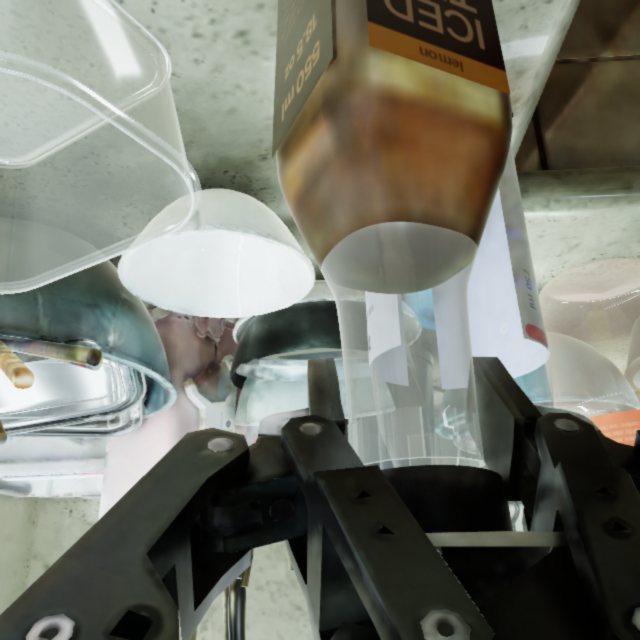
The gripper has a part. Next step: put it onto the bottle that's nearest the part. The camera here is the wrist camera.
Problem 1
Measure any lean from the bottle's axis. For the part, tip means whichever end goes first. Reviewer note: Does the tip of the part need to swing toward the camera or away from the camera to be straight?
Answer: The tip needs to swing 5.7° toward the camera.
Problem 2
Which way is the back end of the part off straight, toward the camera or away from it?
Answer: Toward the camera, by 5.7°.
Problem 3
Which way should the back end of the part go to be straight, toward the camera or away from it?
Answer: Away from the camera, by 5.7°.
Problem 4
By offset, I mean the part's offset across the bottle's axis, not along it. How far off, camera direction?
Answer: 11 mm too close to the camera.
